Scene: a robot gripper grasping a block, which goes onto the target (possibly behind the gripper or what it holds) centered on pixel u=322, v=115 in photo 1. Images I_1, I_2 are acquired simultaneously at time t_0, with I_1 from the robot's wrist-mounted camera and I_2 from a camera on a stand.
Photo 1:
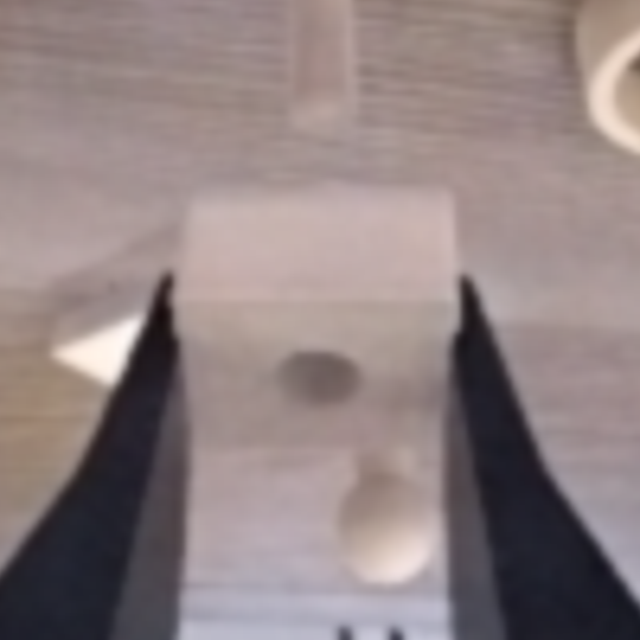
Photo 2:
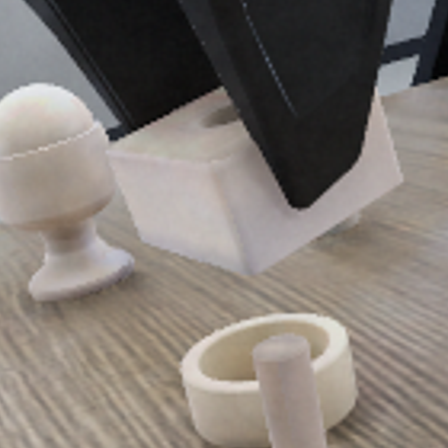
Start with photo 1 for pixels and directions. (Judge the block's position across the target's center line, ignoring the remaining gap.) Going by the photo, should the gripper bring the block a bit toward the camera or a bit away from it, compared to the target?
A bit toward the camera, 2.4 mm.

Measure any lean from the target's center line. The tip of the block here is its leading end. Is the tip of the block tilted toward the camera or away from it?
away

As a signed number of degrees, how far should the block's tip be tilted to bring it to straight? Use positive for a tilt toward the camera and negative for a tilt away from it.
+7°
